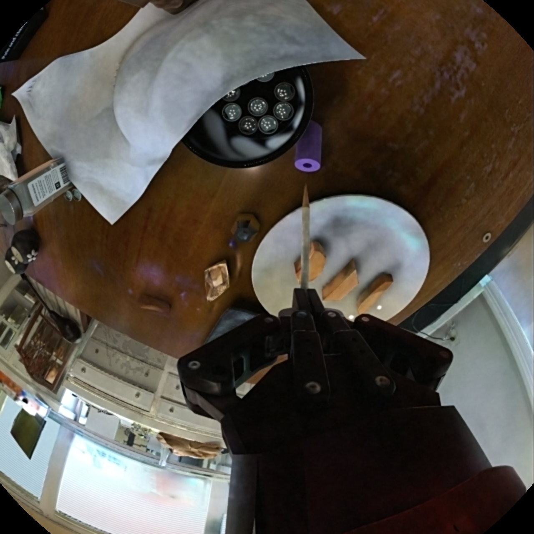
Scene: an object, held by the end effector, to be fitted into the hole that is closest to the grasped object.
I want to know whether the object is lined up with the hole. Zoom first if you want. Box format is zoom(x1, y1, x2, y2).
zoom(260, 140, 360, 240)
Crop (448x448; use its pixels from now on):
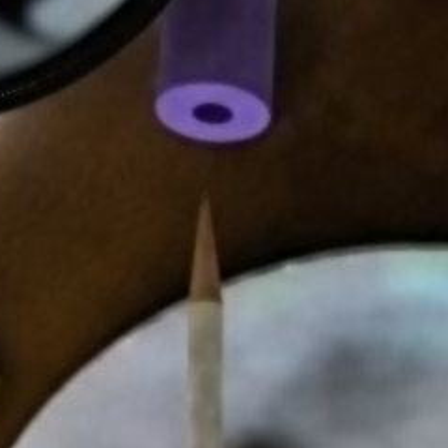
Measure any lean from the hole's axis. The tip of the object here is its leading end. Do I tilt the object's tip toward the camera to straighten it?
No.
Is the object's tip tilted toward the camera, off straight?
Yes.
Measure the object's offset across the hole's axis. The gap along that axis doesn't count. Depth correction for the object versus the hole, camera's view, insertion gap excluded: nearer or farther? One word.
farther
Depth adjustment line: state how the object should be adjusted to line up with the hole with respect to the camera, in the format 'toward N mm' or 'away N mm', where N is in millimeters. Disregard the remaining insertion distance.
away 1.2 mm
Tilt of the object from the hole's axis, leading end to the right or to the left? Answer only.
Left
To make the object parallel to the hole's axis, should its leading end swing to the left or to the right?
Right
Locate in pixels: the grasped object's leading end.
(204, 191)
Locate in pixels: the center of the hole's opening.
(212, 113)
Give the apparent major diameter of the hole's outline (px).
41 px
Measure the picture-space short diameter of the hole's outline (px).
21 px
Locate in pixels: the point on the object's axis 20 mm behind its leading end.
(205, 301)
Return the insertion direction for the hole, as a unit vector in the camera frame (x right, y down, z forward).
[0.12, -0.99, 0.09]
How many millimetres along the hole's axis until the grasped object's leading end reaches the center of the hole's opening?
16.4 mm
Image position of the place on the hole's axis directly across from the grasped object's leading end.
(206, 194)
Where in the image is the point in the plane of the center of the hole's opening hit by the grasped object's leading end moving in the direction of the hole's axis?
(210, 110)
